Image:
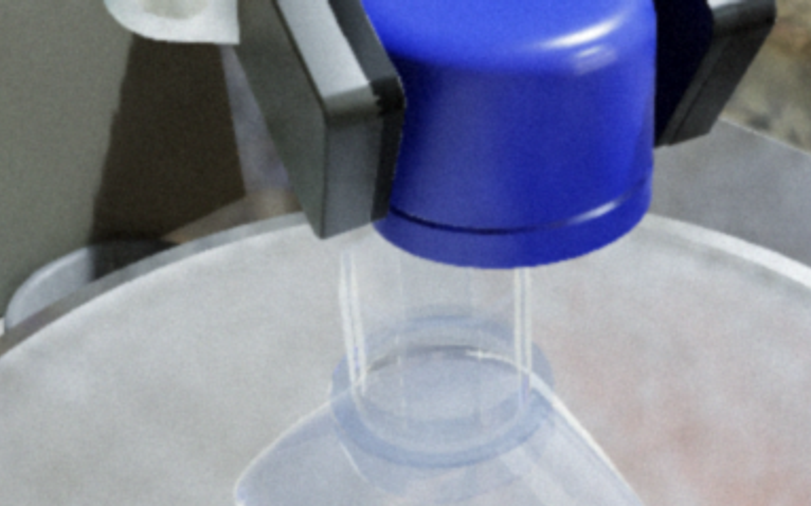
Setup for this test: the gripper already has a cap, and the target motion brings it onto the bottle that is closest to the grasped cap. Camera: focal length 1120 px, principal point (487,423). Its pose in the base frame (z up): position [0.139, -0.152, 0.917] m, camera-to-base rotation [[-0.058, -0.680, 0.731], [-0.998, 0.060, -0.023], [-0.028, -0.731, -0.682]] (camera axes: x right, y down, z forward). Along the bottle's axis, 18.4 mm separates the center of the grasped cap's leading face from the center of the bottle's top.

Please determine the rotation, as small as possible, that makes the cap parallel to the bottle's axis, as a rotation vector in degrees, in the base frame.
[1, -3, 0]
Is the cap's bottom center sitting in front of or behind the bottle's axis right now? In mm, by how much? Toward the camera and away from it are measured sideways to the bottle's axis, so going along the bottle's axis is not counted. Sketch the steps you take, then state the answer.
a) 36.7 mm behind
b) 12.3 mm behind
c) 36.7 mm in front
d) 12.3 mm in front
Bottom at (507,191), bottle at (434,268)
Gap along the axis ≈ 18.4 mm
Pushed straight on, it lands at (510,323)
Its miss has a component of 58.6 px toward the viewer
Scale that way ≈ 4.75 px/mm
Offset = 58.6 / 4.75 = 12.3 mm
So: d
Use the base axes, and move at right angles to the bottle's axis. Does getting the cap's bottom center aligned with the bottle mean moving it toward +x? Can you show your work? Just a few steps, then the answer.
Move to the right ≈ -9.2 mm, along [-0.02, -1.00, 0.00]
Move away from the viewer ≈ 12.3 mm, along [1.00, -0.02, 0.00]
x: -9.2 × -0.02 + 12.3 × 1.0 = 12.5 mm
So: Yes
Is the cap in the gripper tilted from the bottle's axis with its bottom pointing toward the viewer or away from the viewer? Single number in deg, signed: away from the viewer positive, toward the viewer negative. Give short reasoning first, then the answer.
Bottom at (507,191)
20 mm back along its center line: (499,10)
If it were straight, that would be at (504,14)
The difference has a component of 4.4 px away from the viewer
At about 4.21 px/mm, that's 4.4 / 4.21 = 1.0 mm
Its top leans asin(1.0 / 20) = 3° that way, so its bottom points toward the viewer
So: -3
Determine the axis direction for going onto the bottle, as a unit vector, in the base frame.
[0.00, 0.00, -1.00]
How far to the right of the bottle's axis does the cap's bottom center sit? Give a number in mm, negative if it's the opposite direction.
9.2
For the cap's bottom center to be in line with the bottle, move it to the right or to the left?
Left
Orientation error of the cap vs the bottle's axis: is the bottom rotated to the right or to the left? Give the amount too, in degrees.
Right, 1 degree
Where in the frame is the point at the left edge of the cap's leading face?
(365,201)
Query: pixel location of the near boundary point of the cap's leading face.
(515,268)
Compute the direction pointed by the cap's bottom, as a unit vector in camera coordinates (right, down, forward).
[0.06, 0.76, 0.64]
